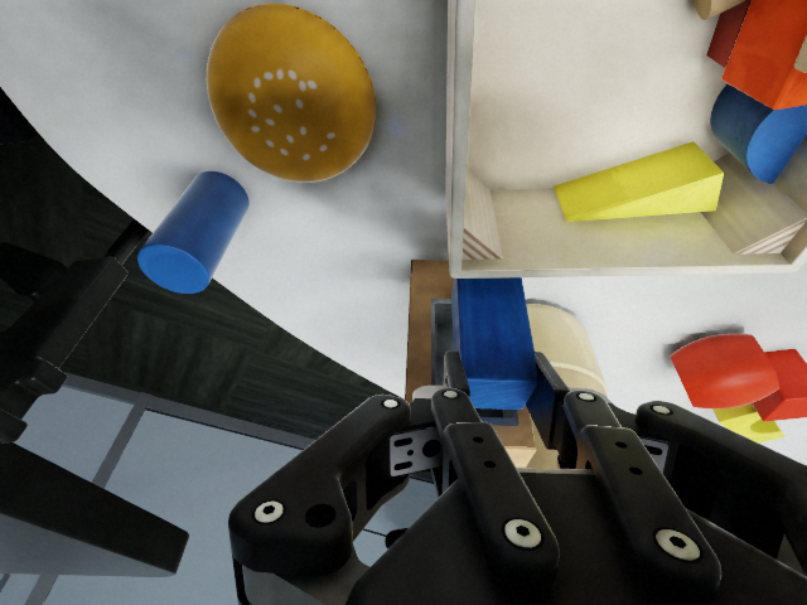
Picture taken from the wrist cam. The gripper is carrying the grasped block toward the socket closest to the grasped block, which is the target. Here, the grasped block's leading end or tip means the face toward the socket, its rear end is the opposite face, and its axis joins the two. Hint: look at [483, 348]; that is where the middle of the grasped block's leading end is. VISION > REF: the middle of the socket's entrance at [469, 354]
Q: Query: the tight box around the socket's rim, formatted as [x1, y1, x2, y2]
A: [434, 303, 513, 418]
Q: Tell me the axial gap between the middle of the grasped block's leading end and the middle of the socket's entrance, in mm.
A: 4.2 mm
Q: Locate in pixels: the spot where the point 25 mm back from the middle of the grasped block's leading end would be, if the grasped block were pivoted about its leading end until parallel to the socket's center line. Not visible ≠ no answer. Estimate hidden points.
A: [493, 313]
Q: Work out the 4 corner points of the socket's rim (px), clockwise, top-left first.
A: [434, 303], [496, 305], [513, 418], [435, 414]
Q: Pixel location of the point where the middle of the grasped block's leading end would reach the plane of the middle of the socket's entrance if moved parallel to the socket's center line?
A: [482, 353]
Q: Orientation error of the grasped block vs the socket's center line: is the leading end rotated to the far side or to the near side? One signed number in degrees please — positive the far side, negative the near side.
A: 7
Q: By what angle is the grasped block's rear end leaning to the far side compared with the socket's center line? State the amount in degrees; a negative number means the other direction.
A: -7
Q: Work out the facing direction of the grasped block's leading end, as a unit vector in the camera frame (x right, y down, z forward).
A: [0.02, 0.58, 0.81]
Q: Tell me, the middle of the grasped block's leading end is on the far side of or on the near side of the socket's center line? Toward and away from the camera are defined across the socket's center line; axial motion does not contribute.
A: far side
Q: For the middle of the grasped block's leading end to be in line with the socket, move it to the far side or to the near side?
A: near side
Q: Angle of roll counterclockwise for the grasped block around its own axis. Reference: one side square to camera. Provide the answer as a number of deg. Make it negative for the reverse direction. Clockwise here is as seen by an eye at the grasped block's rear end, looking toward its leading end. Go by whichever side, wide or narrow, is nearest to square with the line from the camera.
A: 19
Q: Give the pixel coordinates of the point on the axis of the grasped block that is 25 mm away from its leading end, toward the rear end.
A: [492, 318]
